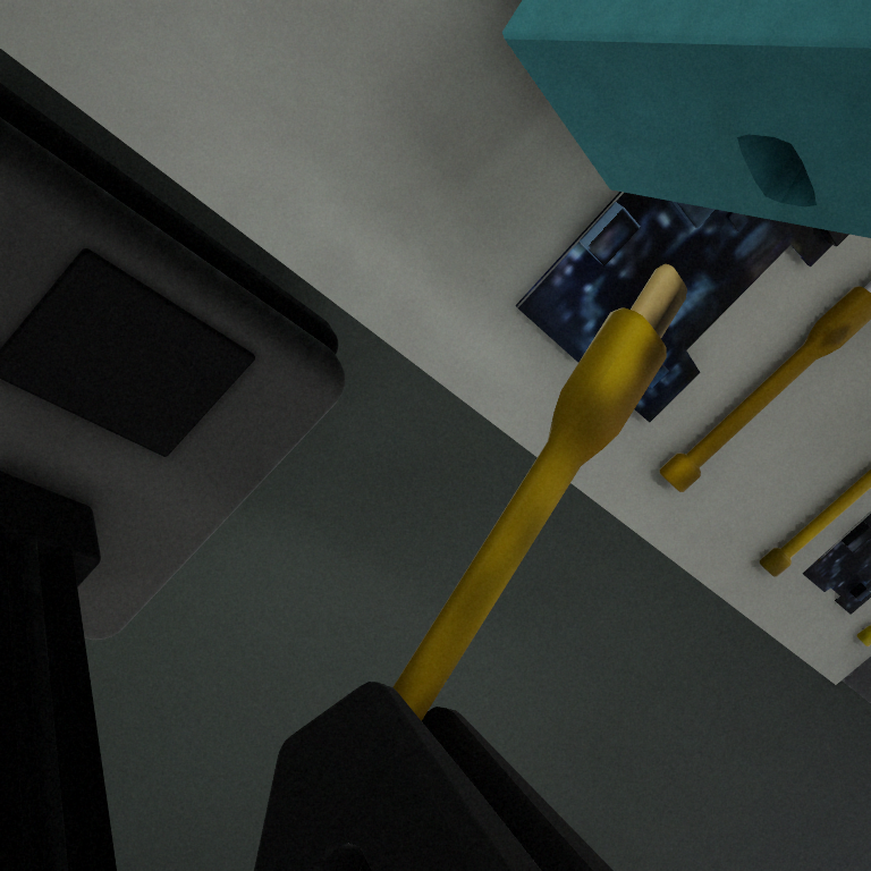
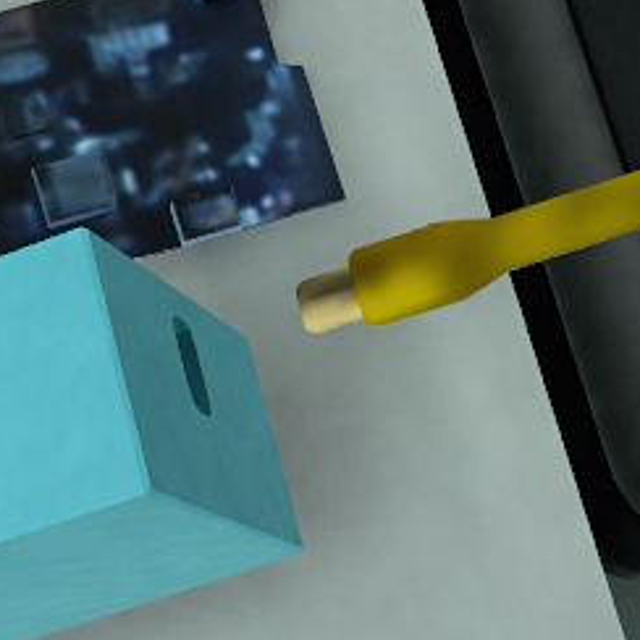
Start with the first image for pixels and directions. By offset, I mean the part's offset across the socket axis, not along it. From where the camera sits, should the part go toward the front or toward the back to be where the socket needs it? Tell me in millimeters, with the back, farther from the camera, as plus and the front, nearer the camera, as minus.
-7.6 mm
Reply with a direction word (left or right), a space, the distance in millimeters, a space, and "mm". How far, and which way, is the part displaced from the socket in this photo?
left 3.5 mm
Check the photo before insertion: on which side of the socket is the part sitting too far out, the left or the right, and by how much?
The left, 3.5 mm
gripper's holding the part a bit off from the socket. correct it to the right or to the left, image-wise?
to the right
